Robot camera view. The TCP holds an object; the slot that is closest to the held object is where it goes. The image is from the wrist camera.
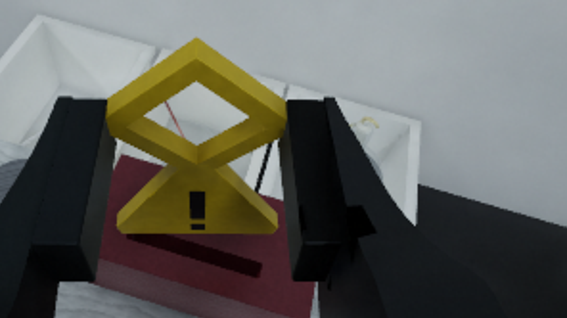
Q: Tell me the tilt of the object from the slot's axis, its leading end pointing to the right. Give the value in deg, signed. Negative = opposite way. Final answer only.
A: 3

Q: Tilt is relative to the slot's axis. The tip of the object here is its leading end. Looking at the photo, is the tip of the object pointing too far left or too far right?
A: It's pointing too far right.

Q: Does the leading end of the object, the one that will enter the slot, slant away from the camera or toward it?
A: away

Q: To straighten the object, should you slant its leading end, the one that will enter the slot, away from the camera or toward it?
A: toward

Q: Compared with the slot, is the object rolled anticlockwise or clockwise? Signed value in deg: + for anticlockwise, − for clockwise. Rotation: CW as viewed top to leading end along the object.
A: 16

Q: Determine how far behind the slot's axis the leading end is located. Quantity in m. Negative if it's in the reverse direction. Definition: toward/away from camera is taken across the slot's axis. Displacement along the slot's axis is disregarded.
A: -0.003

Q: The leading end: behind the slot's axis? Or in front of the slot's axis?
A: In front
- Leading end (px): [197, 226]
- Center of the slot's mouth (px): [194, 250]
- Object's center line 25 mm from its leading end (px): [197, 197]
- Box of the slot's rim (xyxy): [125, 223, 263, 279]
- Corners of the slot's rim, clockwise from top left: [131, 223], [263, 263], [259, 279], [125, 238]
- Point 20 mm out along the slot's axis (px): [196, 231]
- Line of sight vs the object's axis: 24°
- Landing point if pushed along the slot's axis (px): [193, 256]
